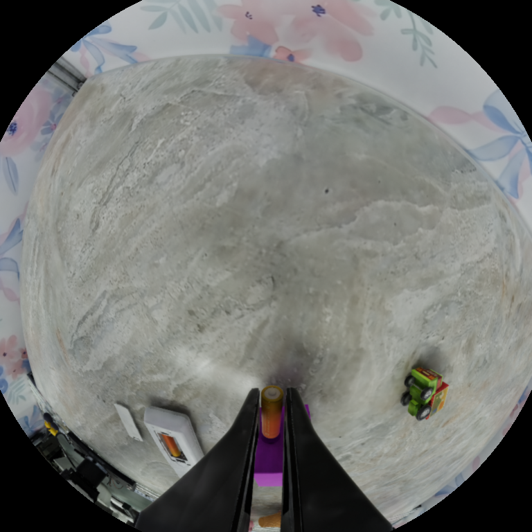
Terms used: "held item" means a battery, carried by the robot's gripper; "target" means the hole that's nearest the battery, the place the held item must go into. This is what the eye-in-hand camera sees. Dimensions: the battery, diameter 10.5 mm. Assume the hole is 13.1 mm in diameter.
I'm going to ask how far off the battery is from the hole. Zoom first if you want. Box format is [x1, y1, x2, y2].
[220, 380, 320, 480]
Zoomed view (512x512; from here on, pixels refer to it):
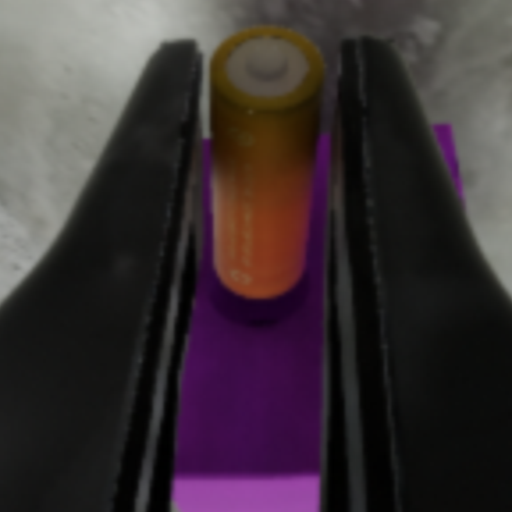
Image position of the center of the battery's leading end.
(259, 264)
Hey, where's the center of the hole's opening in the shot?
(258, 284)
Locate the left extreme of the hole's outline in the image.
(205, 288)
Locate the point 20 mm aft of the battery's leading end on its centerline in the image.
(262, 187)
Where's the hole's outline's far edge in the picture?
(253, 243)
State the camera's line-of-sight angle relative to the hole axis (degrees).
26°
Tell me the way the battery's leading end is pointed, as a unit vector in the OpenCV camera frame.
[0.00, 0.96, 0.29]
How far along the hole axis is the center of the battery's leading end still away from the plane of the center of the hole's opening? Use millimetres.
10 mm
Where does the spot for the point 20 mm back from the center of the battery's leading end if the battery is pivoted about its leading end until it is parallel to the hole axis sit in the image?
(250, 185)
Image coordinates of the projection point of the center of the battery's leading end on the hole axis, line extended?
(253, 251)
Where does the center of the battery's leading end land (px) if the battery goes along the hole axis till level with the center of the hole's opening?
(263, 296)
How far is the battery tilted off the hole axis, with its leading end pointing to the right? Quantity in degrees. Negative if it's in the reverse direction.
-4
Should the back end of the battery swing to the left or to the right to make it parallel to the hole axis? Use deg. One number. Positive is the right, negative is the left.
-4
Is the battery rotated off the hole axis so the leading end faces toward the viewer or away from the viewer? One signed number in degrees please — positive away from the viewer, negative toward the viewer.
1
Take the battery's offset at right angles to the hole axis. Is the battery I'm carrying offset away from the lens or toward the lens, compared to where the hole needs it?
It's offset toward the lens.
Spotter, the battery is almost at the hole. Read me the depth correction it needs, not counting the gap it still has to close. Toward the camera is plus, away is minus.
-2 mm
